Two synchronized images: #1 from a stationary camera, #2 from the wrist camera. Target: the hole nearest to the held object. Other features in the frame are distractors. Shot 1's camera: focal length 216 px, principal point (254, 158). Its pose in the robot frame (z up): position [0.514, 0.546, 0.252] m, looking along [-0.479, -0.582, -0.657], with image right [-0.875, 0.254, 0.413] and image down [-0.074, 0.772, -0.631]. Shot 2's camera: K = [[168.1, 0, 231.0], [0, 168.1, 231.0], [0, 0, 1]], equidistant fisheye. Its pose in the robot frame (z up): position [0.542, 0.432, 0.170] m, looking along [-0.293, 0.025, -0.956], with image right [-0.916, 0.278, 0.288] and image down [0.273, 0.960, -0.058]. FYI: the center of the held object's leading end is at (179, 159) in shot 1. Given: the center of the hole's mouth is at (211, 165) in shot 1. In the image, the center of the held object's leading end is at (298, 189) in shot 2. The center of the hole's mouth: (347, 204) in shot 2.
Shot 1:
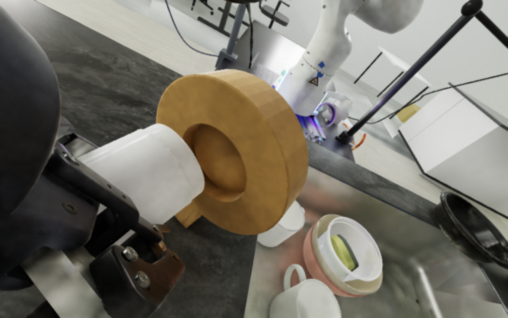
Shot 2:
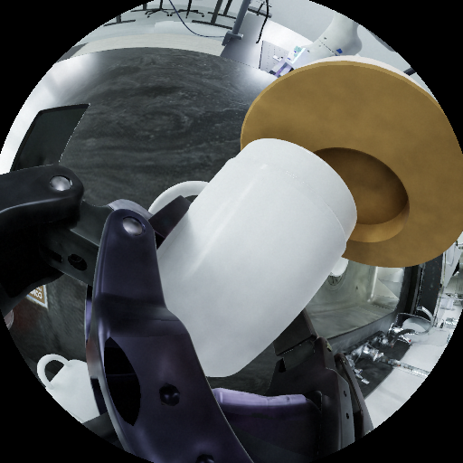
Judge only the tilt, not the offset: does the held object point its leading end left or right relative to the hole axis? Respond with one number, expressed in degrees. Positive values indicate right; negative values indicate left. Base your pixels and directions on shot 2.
8

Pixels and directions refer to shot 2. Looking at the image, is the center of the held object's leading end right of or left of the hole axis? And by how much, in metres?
left, 0.0277 m

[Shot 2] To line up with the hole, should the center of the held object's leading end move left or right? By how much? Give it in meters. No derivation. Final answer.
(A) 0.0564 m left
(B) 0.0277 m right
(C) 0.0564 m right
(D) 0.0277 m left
B

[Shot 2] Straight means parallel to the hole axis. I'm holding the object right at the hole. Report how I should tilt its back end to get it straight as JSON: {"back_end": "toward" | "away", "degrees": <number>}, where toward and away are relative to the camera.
{"back_end": "toward", "degrees": 9}
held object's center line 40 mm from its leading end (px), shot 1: (134, 186)
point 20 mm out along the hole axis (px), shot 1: (193, 176)
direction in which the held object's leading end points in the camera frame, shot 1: [0.63, -0.51, 0.58]
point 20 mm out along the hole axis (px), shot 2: (337, 234)
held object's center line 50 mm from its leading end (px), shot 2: (237, 268)
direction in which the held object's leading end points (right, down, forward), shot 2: [0.63, -0.78, 0.03]
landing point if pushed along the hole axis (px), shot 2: (304, 178)
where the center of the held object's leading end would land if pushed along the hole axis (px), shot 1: (187, 154)
